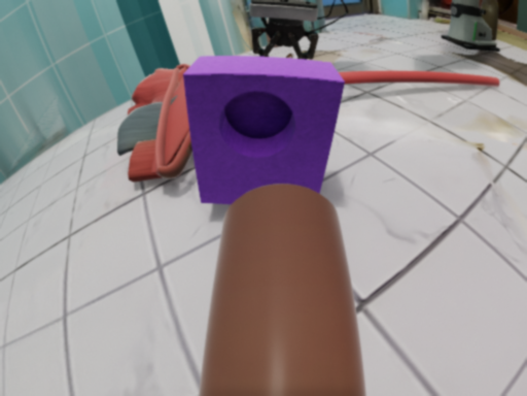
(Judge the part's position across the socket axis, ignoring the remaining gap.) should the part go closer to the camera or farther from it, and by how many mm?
closer to the camera, 2 mm

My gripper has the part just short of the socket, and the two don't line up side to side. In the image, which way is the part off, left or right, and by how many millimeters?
Right, 18 mm
